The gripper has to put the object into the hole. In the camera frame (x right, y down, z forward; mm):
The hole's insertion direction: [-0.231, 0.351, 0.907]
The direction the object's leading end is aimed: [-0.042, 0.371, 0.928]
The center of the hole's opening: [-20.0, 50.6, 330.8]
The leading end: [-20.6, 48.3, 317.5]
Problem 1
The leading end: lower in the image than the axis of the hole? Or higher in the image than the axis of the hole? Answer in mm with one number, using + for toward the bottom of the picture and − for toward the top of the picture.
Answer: 2.6
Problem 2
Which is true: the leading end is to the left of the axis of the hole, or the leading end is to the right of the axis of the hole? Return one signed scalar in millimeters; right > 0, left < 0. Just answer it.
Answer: -3.6
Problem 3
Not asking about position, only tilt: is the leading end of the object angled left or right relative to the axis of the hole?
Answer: Right
